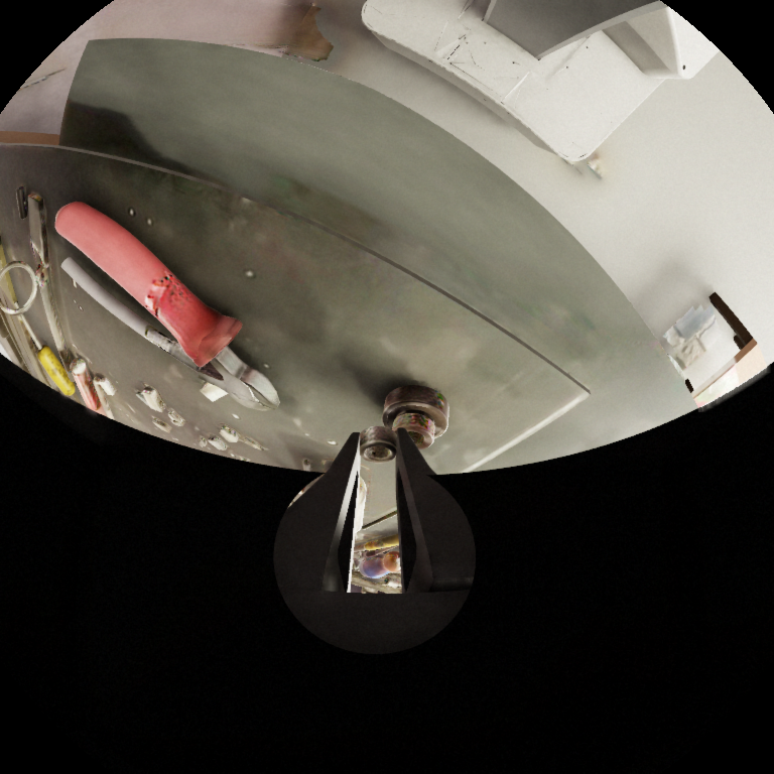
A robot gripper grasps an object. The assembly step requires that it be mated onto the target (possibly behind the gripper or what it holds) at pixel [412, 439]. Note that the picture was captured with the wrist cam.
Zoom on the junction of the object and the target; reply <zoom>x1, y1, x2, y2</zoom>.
<zoom>260, 320, 440, 500</zoom>
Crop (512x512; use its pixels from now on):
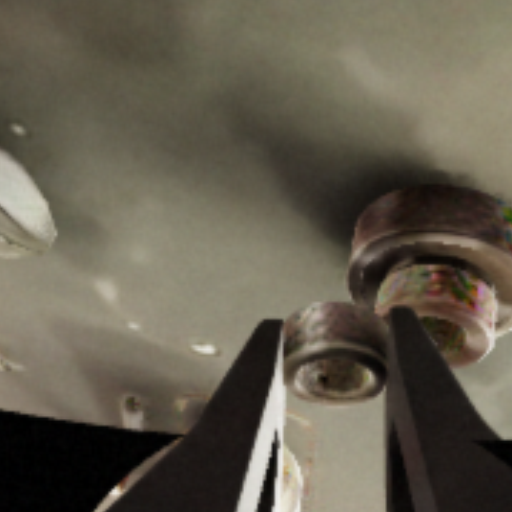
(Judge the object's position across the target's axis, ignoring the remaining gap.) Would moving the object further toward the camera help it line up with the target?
No
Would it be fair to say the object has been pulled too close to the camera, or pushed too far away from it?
pulled
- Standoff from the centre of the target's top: 0.004 m
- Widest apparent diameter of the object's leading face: 108 px
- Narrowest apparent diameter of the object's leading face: 63 px
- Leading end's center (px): (335, 330)
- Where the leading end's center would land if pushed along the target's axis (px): (340, 307)
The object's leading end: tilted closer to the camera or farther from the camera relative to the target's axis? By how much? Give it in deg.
Farther, 3 degrees
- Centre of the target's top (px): (432, 340)
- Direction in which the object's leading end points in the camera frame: [0.00, -0.72, 0.70]
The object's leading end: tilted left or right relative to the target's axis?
Left
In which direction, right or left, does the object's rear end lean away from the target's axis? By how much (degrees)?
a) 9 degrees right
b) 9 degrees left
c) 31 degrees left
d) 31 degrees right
a
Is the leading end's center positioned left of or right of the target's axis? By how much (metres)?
Left, 0.015 m
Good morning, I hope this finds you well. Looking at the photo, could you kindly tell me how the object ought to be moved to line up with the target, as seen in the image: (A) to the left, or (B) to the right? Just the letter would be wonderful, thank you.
B
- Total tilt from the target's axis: 10 degrees
